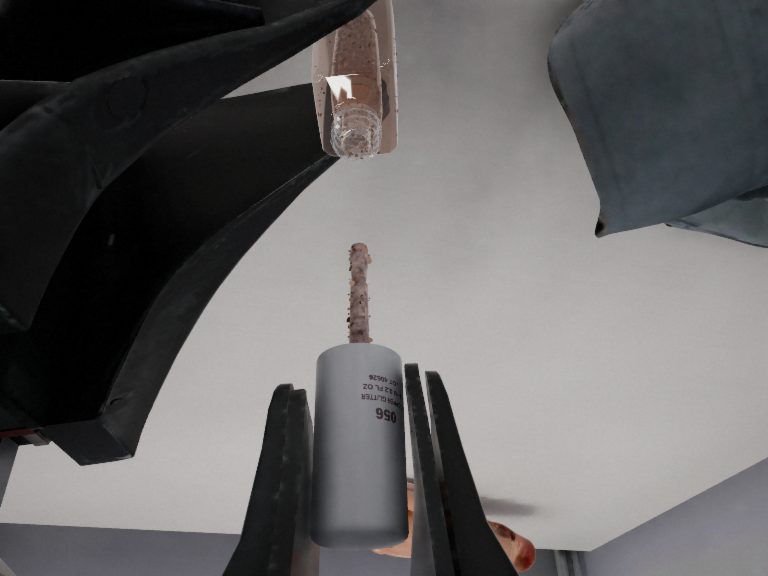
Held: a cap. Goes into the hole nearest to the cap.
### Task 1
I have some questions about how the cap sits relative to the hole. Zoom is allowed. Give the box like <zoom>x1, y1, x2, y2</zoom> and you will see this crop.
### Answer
<zoom>180, 50, 620, 490</zoom>
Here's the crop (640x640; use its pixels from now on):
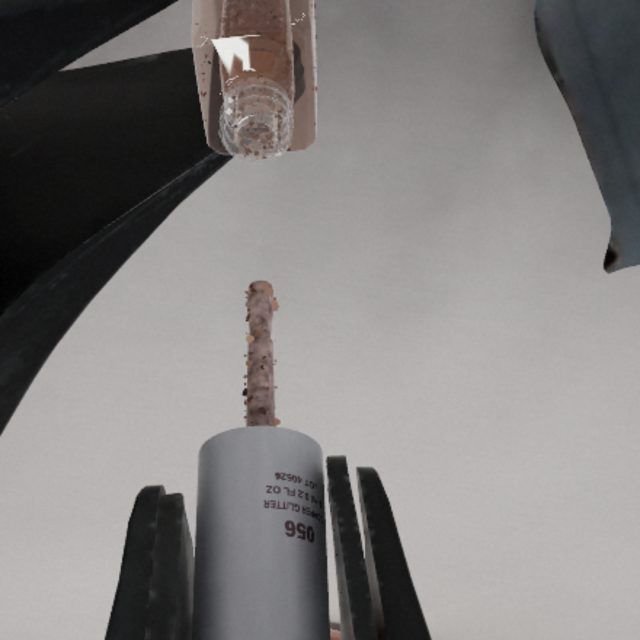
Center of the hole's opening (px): (256, 140)
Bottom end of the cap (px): (261, 283)
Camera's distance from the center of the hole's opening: 15.3 cm
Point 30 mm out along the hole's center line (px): (257, 283)
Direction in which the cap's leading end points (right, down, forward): [-0.02, -0.84, 0.54]

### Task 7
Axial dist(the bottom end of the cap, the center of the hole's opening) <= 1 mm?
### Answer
No
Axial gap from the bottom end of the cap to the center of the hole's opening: 35 mm
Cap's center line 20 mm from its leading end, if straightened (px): (262, 410)
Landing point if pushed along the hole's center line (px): (259, 112)

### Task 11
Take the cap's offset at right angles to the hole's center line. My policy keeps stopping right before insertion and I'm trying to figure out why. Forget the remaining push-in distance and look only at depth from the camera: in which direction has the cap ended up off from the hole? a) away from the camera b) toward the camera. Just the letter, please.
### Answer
b

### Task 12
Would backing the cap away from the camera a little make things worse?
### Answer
No

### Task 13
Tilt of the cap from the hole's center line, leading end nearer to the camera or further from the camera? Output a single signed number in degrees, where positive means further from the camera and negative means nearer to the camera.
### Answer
-4

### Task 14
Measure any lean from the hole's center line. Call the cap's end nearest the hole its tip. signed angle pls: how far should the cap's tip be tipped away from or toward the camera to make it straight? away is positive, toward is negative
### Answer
+4°

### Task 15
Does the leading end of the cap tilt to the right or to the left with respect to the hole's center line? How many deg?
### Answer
0 deg
